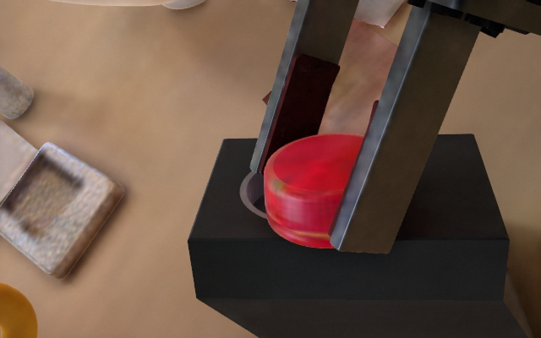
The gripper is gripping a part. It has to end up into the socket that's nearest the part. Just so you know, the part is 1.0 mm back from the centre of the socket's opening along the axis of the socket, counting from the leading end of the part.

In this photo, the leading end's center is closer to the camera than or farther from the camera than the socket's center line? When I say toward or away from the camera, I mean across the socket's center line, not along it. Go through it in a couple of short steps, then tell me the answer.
Leading end at (333, 209), socket at (310, 185)
Gap along the axis ≈ 1.0 mm
Pushed straight in, it lands at (333, 211)
Its miss has a component of 26.8 px closer to the camera
Scale that way ≈ 1.63 px/mm
Offset = 26.8 / 1.63 = 16.4 mm
Final answer: closer

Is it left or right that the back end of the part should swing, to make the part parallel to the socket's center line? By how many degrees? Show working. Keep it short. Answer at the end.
Leading end at (333, 209)
10 mm back along its center line: (330, 181)
If it were straight, that would be at (332, 181)
The difference has a component of 1.5 px left
At about 3.32 px/mm, that's 1.5 / 3.32 = 0.5 mm
Its back end leans asin(0.5 / 10) = 3° that way, so its leading end points right
Final answer: right, 3°
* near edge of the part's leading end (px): (335, 248)
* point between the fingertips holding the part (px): (314, 205)
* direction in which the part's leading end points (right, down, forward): [0.12, 0.86, 0.49]
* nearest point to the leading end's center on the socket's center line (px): (310, 183)
